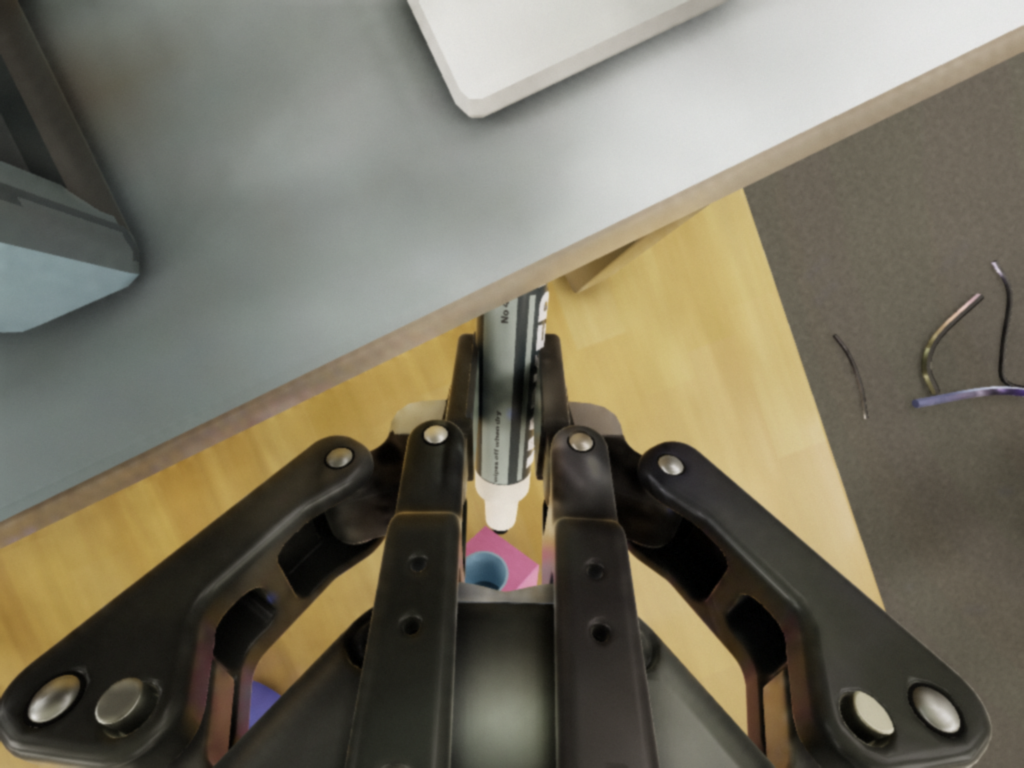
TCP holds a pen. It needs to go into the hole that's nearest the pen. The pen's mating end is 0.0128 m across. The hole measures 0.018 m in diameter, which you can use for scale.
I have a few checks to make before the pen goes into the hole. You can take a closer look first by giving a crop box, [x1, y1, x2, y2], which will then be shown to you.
[350, 400, 590, 640]
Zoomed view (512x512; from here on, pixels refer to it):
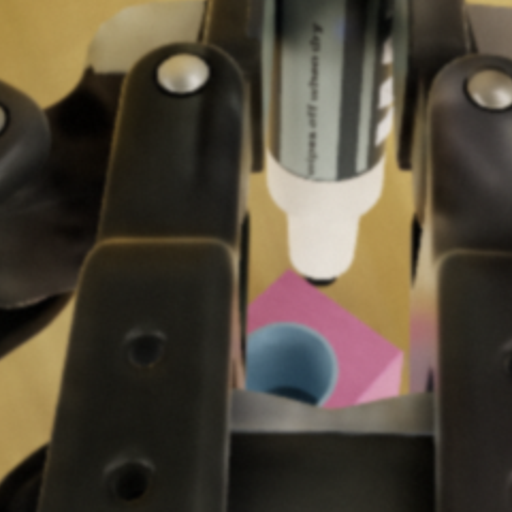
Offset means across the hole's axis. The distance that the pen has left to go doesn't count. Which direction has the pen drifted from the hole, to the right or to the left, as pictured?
It has drifted to the right.
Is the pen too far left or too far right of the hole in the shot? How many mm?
Right, 6.1 mm
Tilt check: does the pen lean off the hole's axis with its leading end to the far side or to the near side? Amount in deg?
near side, 3 degrees
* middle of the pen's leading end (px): (320, 279)
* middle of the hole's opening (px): (283, 369)
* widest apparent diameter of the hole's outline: 99 px
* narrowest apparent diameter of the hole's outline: 89 px
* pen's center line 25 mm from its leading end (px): (325, 169)
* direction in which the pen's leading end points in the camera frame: [-0.05, 0.85, 0.53]
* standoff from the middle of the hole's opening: 26.2 mm
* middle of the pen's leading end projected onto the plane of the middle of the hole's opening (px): (317, 370)
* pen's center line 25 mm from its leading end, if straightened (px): (323, 175)
